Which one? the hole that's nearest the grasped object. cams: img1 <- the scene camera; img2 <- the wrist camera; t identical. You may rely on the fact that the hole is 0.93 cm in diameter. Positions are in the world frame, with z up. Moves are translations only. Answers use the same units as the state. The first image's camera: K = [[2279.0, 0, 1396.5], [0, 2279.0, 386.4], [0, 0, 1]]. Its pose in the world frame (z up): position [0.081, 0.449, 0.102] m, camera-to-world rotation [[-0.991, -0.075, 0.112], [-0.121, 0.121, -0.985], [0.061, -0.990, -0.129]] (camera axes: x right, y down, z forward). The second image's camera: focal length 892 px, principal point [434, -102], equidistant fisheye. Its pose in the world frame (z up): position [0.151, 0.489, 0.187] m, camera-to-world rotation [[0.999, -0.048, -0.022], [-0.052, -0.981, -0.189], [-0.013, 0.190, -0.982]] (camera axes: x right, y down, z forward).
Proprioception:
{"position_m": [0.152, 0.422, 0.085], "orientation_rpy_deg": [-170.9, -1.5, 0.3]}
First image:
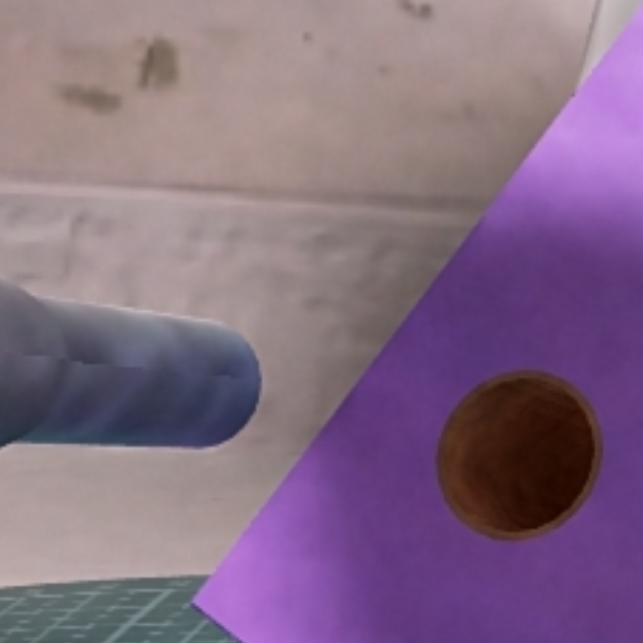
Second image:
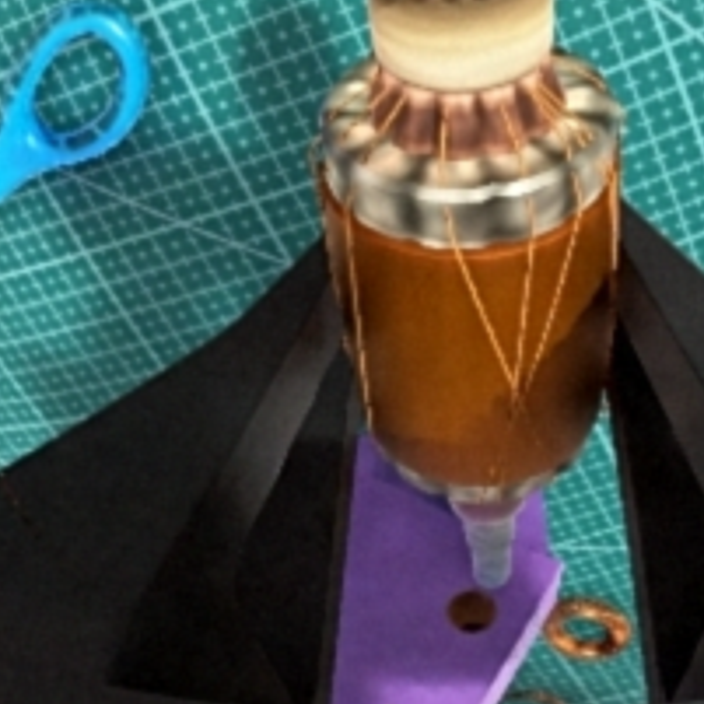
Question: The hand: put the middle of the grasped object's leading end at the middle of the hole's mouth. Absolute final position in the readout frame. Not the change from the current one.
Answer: [0.148, 0.399, 0.078]

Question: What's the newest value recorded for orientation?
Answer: [-170.9, -1.5, 0.3]
